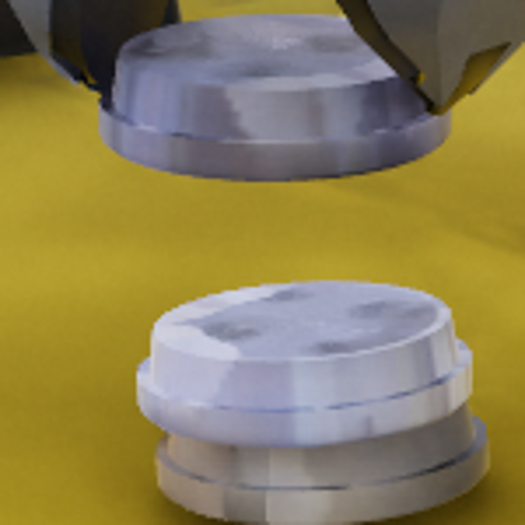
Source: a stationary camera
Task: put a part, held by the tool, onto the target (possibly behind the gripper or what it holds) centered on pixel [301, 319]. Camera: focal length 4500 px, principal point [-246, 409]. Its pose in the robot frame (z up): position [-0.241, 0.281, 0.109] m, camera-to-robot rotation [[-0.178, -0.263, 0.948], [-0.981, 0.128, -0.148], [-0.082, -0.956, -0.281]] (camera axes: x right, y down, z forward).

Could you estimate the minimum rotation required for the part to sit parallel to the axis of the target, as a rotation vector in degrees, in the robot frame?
[-2, 3, 0]
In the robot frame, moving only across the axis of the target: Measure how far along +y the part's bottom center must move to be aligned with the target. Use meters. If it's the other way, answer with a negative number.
-0.0046
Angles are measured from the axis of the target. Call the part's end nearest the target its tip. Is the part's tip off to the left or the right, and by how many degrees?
The left, 3°
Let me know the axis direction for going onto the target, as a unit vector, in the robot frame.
[0.00, 0.00, -1.00]
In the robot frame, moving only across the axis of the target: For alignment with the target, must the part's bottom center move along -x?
No
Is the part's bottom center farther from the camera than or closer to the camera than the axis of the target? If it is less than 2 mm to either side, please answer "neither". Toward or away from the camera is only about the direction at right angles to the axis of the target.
Closer
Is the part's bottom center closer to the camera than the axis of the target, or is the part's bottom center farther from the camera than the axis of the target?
Closer
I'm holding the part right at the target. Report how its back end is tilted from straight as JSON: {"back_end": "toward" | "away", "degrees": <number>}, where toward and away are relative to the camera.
{"back_end": "toward", "degrees": 2}
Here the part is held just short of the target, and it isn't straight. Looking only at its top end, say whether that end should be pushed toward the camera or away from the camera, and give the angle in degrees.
Away from the camera, 2°
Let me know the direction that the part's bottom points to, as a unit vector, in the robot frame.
[0.04, 0.04, -1.00]
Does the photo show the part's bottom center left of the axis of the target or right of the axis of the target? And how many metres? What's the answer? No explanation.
Left, 0.0013 m
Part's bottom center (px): [274, 136]
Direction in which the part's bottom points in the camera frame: [0.04, 0.95, 0.32]
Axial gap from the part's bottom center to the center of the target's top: 0.0176 m
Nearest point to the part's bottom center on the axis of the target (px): [290, 98]
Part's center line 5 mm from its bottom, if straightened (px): [271, 70]
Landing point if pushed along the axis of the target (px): [286, 364]
